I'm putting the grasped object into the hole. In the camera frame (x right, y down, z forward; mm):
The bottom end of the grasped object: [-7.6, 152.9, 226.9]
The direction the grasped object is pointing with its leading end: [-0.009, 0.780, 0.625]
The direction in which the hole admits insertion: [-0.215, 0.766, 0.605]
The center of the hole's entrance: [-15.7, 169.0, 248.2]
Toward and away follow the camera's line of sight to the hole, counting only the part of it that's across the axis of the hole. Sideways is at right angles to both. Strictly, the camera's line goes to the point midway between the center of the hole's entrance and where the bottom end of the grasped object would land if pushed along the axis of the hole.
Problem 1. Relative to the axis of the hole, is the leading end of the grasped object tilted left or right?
right
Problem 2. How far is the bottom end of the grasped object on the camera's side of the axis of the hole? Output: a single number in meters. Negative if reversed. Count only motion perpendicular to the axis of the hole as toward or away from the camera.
+0.0048
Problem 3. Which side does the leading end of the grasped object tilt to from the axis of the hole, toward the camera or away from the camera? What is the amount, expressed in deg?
away, 6.2°
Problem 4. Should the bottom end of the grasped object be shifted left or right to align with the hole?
left
